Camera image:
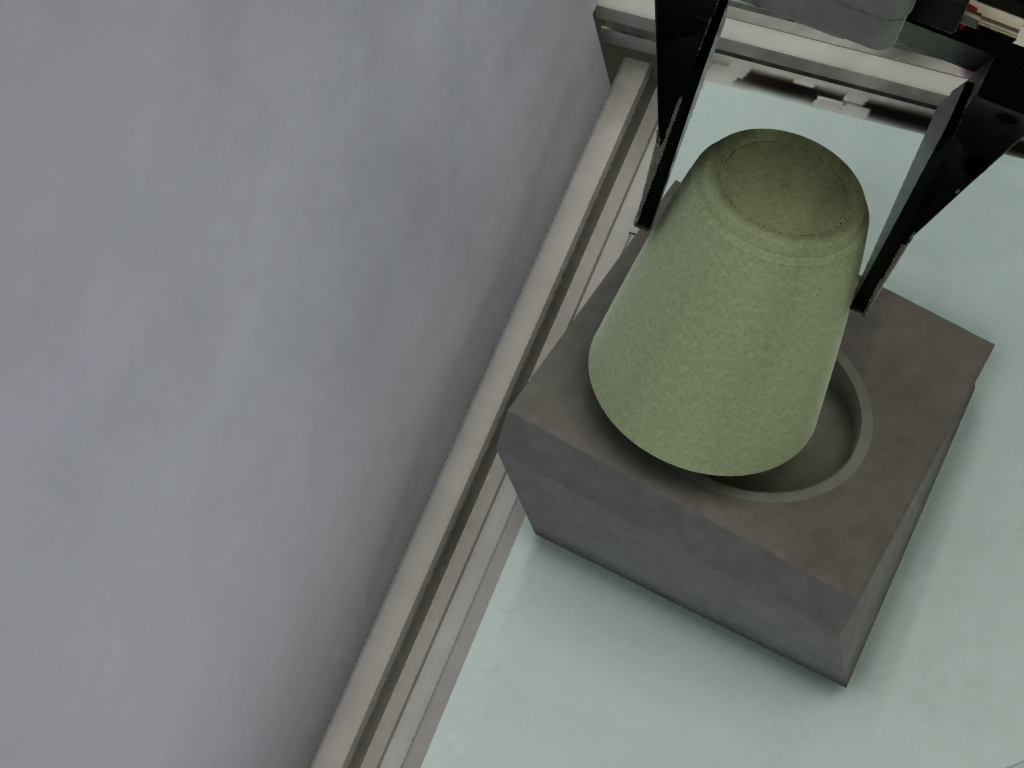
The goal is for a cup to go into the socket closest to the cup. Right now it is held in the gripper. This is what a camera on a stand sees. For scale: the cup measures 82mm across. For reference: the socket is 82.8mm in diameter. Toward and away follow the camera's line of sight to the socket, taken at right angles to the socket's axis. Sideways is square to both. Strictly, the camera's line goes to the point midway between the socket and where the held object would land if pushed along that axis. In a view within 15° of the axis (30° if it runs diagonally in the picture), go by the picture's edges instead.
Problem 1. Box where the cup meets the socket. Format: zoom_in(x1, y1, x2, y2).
zoom_in(350, 0, 940, 590)
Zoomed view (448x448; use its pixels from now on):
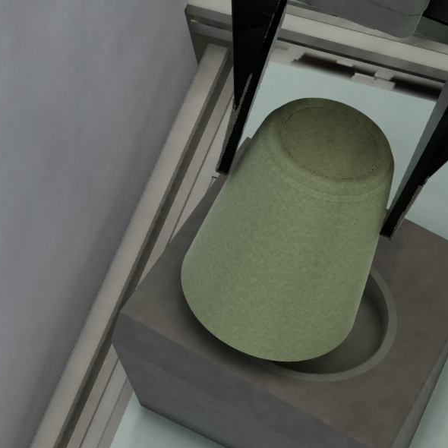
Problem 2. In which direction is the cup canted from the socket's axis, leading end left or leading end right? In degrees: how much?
0.2° left
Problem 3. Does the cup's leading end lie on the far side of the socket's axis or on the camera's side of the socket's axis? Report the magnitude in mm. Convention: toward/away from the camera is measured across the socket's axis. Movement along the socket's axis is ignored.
12.8 mm to the camera's side
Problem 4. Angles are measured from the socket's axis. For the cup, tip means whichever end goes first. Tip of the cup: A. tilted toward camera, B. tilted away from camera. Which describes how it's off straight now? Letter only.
A
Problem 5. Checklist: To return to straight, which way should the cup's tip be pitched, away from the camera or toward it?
The tip should be pitched 1.6° away from the camera.
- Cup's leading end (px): (268, 290)
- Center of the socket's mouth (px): (302, 301)
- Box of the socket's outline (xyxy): [215, 233, 388, 373]
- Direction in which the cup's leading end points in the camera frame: [-0.20, 0.64, 0.74]
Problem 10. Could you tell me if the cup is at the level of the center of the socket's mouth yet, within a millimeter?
No
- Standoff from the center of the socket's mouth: 11.9 mm
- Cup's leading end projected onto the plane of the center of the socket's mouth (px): (262, 307)
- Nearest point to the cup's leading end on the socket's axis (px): (309, 285)
